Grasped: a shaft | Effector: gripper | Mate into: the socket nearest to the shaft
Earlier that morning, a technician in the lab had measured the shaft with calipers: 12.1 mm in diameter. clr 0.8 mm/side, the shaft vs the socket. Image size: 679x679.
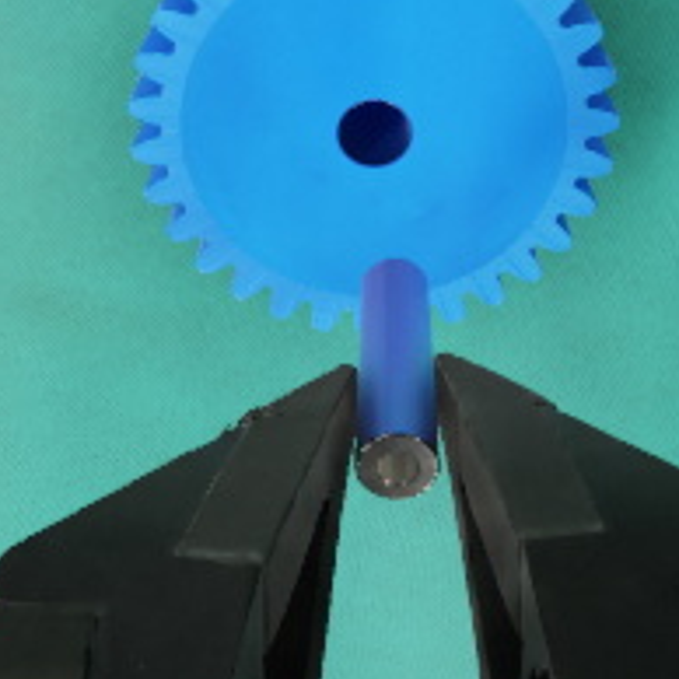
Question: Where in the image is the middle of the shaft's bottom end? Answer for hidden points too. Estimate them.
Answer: [395, 286]
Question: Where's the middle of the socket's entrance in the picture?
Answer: [374, 134]
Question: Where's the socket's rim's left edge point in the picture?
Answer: [339, 135]
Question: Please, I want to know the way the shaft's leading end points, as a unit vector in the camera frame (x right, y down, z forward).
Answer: [0.03, -0.56, 0.83]
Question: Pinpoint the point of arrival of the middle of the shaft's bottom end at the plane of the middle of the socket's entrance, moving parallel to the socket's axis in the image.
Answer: [390, 214]
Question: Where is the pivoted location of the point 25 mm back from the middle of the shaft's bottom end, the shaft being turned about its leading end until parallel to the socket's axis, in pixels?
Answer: [399, 368]
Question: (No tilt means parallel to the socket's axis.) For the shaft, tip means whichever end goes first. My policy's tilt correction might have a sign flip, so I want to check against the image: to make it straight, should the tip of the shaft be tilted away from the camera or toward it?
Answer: The tip should be tilted toward the camera.
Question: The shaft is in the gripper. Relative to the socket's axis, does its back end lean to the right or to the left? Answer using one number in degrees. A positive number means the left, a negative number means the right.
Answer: 1
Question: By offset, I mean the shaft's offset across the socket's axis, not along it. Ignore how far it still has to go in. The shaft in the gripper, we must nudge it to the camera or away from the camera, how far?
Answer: To the camera, 18.2 mm.
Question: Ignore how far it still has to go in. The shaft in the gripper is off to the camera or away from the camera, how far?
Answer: Away from the camera, 18.2 mm.
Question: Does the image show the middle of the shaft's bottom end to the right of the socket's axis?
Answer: Yes
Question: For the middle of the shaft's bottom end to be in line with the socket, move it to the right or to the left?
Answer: Left
